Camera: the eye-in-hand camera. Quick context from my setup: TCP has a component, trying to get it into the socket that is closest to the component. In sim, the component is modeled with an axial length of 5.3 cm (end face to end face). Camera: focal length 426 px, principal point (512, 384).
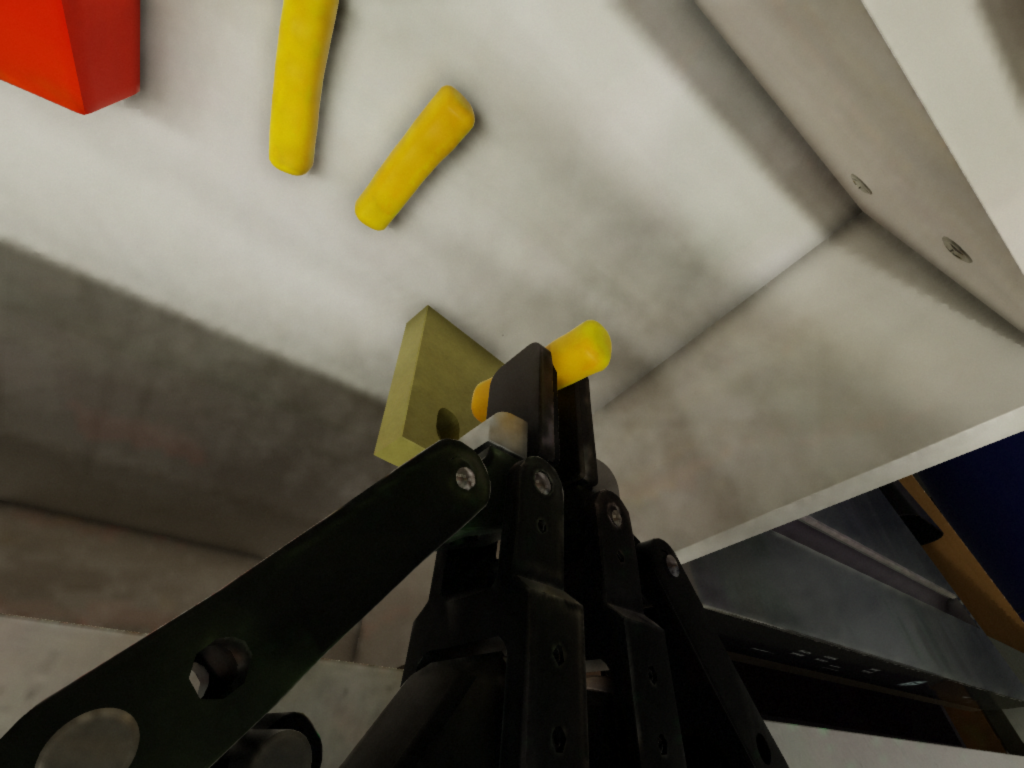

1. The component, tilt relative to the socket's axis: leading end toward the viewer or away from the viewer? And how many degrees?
13.4 degrees away
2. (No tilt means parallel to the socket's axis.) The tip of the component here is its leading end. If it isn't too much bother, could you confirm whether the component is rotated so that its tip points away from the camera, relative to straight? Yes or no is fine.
Yes
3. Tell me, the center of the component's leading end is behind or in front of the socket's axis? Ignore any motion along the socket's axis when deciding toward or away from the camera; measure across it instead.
In front
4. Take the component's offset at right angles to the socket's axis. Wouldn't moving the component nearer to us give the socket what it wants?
No
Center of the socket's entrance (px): (448, 427)
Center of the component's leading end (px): (479, 406)
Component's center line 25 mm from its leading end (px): (529, 379)
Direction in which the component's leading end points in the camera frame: [-0.65, 0.35, 0.67]
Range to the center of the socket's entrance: 16.7 cm
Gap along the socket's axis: 2.39 cm
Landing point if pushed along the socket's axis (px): (433, 435)
